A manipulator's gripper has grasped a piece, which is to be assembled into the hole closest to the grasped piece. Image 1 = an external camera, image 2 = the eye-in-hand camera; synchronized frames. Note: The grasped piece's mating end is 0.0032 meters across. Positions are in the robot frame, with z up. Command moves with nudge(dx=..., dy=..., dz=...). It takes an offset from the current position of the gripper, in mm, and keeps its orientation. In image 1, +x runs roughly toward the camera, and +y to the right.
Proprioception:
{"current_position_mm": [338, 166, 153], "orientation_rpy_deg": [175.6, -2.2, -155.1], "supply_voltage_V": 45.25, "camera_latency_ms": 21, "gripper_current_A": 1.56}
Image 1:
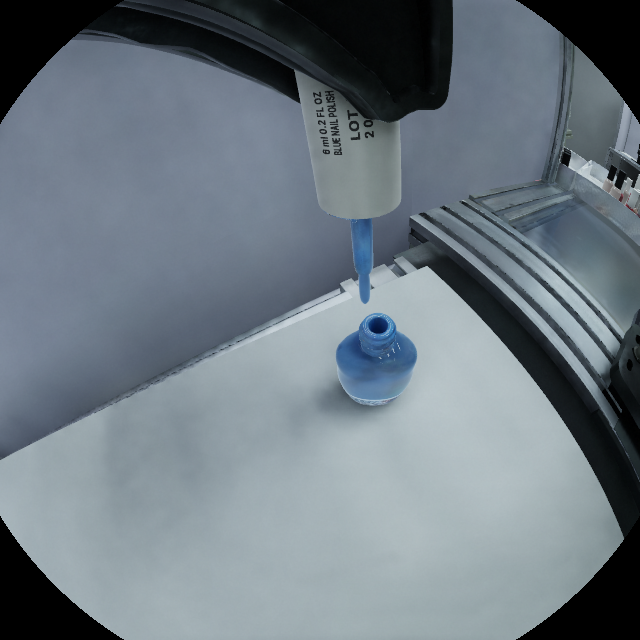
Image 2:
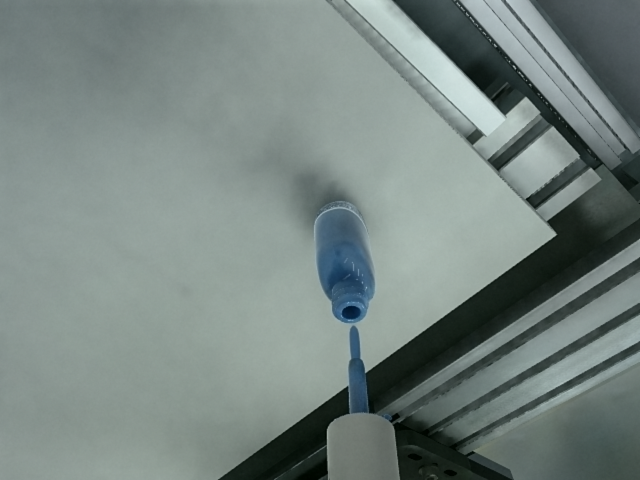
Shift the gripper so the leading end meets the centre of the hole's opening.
nudge(dx=2, dy=4, dz=-10)

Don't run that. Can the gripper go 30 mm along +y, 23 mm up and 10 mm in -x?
nudge(dx=-10, dy=30, dz=23)
